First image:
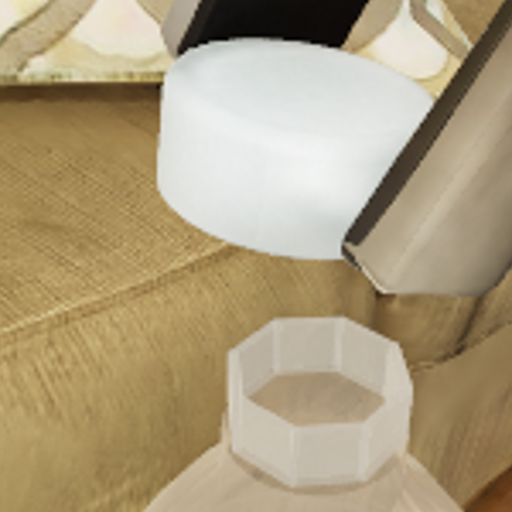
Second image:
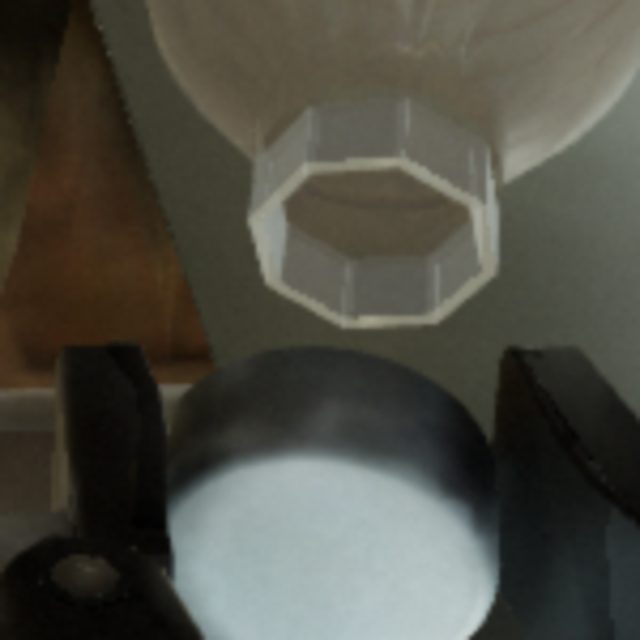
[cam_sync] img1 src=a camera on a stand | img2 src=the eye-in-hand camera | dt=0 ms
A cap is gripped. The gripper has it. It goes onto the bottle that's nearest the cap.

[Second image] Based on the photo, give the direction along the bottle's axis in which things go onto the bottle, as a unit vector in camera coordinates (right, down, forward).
[0.23, -0.64, 0.73]

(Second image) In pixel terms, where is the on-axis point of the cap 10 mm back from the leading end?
(317, 550)

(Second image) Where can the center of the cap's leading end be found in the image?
(323, 469)

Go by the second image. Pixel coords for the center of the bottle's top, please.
(371, 246)

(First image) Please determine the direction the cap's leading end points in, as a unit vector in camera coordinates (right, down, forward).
[-0.18, 0.83, 0.52]

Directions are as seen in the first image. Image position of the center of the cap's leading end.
(292, 193)

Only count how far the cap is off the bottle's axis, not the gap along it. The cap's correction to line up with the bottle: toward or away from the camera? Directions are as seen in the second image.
Toward

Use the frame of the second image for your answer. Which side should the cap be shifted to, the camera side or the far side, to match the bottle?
The camera side, 3.6 mm.

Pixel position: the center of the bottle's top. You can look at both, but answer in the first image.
(319, 369)

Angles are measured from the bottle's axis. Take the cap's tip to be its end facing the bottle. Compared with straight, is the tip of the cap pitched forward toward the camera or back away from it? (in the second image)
The tip is pitched back away from the camera.

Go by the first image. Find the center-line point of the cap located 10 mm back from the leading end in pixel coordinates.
(304, 109)

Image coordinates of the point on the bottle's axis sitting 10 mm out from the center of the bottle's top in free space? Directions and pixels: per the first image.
(324, 307)

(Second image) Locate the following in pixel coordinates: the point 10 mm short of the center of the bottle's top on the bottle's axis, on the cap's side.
(366, 318)

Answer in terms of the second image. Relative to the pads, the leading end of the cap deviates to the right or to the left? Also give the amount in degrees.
Right, 12 deg

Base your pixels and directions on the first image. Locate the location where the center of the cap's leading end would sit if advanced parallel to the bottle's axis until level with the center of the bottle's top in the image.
(284, 369)

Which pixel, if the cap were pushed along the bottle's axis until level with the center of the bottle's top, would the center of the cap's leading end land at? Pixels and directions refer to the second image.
(341, 269)
